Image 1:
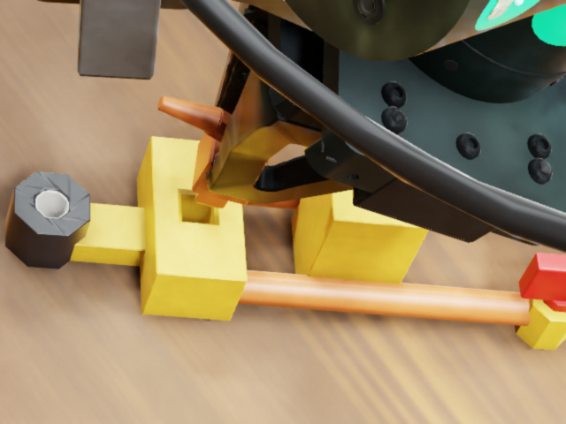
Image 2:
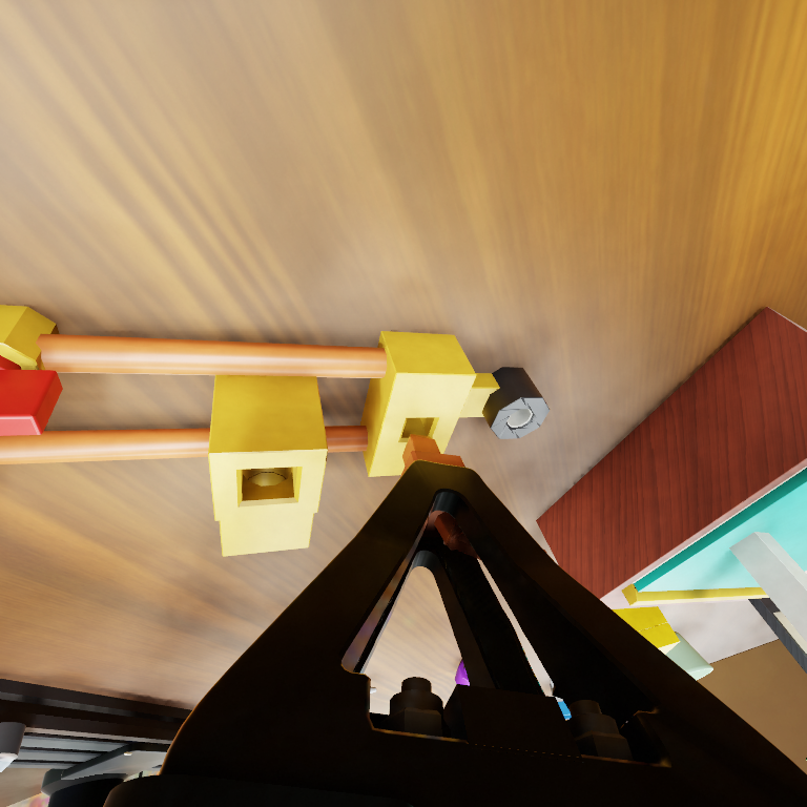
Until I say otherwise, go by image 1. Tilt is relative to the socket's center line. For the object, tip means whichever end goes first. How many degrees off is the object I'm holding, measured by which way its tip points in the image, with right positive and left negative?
-6°

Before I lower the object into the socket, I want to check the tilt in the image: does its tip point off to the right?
No

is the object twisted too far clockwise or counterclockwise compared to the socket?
clockwise

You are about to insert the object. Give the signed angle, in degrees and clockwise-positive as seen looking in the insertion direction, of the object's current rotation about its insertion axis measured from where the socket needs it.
+8°

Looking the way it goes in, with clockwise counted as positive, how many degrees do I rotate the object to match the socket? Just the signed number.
-8

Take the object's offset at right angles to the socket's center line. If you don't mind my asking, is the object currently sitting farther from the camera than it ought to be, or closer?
farther

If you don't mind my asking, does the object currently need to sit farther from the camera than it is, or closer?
closer

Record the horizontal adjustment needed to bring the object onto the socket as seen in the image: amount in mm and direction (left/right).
1 mm left

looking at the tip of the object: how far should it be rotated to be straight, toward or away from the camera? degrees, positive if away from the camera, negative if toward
-7°

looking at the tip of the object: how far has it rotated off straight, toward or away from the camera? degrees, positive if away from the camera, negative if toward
+7°
